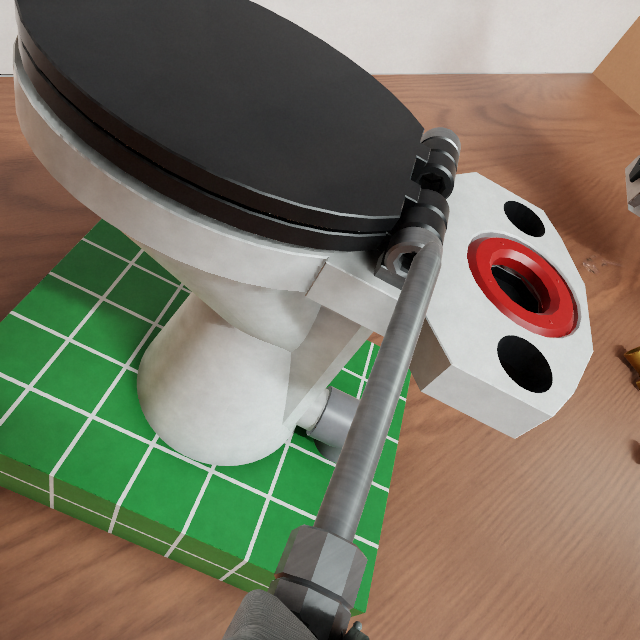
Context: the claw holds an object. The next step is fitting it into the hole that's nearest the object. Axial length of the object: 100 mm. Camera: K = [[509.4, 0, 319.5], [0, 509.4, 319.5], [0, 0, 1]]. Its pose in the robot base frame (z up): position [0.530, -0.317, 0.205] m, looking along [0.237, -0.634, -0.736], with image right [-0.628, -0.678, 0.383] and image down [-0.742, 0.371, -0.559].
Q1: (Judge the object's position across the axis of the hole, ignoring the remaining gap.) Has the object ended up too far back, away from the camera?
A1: No
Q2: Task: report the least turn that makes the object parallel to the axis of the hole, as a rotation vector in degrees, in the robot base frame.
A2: [5, 3, 3]
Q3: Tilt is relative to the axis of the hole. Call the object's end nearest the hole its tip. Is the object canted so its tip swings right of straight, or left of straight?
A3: Right
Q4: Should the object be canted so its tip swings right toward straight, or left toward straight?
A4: Left
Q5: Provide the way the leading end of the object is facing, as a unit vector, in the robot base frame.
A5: [0.46, -0.88, 0.11]
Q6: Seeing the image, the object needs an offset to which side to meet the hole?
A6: The left
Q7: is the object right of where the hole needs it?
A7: yes
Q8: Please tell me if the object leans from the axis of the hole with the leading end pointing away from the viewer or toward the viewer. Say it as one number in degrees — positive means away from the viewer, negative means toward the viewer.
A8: -5
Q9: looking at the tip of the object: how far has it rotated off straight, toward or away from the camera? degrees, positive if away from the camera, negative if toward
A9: -5°
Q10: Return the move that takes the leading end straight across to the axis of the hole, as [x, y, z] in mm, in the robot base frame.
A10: [0.2, 0.0, -10.1]
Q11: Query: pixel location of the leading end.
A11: (433, 244)
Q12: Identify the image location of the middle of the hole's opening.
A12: (430, 185)
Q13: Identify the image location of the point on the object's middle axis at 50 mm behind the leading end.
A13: (362, 448)
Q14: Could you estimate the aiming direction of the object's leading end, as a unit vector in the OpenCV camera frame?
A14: [0.35, -0.73, 0.58]
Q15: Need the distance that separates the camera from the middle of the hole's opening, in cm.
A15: 15.0 cm
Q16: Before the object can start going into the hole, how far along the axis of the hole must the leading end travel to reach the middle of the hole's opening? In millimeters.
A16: 38.3 mm
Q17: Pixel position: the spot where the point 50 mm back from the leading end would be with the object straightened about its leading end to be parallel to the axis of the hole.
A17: (393, 445)
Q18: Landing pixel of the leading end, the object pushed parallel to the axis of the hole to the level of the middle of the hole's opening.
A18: (450, 157)
